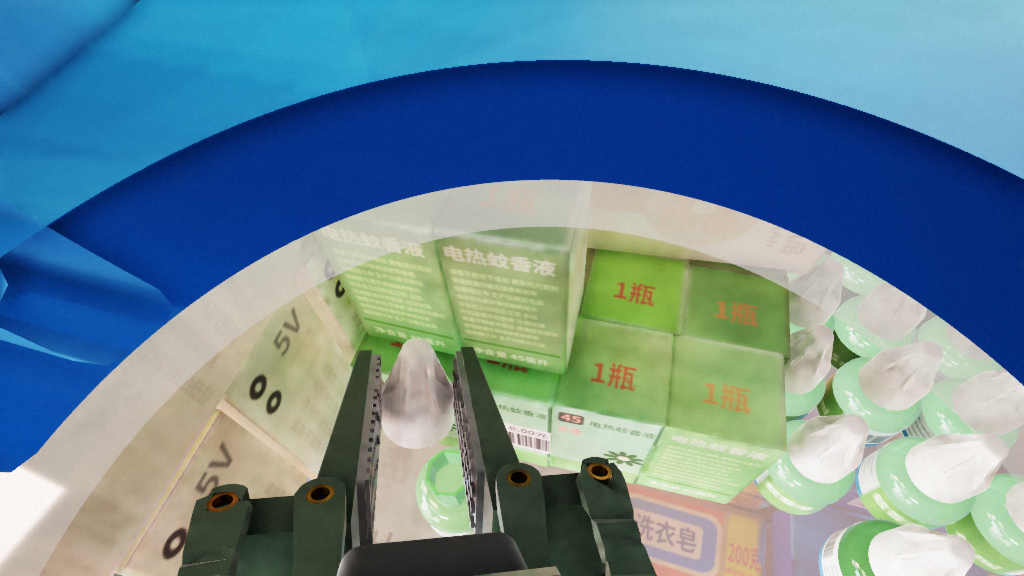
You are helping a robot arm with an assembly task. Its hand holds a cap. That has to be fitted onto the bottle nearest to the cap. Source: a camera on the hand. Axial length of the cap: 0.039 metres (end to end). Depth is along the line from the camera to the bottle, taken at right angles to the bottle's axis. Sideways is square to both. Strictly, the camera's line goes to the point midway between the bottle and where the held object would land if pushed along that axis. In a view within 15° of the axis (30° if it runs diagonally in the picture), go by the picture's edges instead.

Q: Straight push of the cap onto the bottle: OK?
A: Not yet. Tilt the cap's rear end 15° to the left and 9° nearer to the camera, pivoting on its bottom. Shift the cap 1.2 mm to the right and 8.1 mm nearer to the camera. Then guide it straight on.
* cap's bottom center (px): x=418, y=418
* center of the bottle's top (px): x=449, y=472
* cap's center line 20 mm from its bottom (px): x=417, y=384
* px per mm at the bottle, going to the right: 2.3
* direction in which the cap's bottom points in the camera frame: [-0.10, 0.76, 0.64]
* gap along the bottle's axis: 50.1 mm
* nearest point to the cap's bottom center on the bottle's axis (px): x=429, y=434
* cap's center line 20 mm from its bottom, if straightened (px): x=407, y=397
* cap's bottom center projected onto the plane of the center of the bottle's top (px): x=438, y=458
